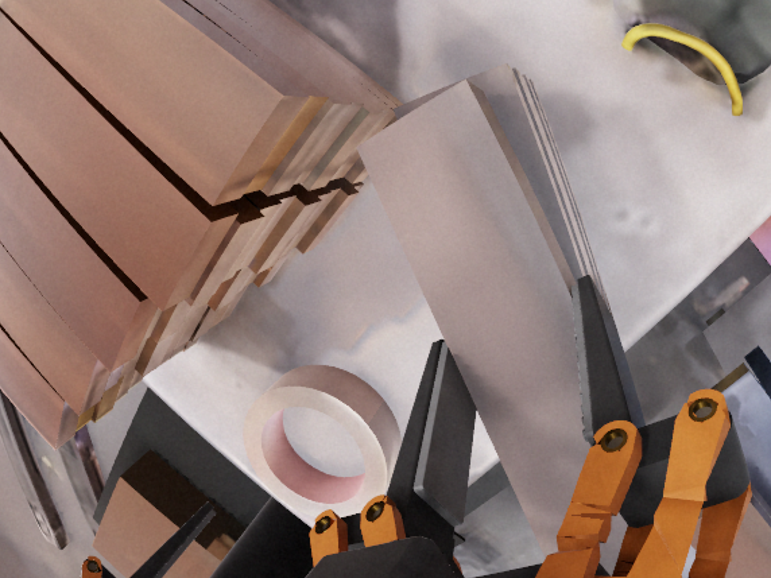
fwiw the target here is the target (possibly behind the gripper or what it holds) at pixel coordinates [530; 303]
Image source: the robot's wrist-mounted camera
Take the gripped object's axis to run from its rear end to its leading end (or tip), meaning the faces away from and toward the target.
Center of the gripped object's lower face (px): [532, 342]
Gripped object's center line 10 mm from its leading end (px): [525, 348]
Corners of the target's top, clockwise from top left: [391, 108], [507, 61], [639, 473], [541, 493]
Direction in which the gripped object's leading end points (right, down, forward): [0.35, -0.25, 0.90]
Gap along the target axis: 22.3 mm
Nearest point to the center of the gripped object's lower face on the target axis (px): [524, 322]
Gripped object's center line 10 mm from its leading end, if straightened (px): [530, 353]
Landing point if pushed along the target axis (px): [537, 320]
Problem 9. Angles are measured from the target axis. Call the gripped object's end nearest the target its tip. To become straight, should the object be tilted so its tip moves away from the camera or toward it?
It should be tilted so its tip moves toward the camera.
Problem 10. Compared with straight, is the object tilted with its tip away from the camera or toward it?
It's tilted with its tip away from the camera.
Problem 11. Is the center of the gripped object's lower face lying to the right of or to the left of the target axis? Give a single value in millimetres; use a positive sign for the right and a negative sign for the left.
4.4
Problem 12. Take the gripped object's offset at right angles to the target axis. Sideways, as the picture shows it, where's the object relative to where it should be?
Too far right
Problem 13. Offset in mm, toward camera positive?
-6.1 mm
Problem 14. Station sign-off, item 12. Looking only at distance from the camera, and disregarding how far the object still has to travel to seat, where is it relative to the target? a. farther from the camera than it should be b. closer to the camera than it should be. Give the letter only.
a
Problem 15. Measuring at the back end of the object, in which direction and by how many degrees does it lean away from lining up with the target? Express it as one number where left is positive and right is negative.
+11°
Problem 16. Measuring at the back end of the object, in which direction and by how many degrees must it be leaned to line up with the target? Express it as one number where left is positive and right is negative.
-11°
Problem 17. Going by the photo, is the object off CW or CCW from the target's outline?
It's off 8° CCW.
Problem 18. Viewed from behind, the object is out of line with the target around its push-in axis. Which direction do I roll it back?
Clockwise
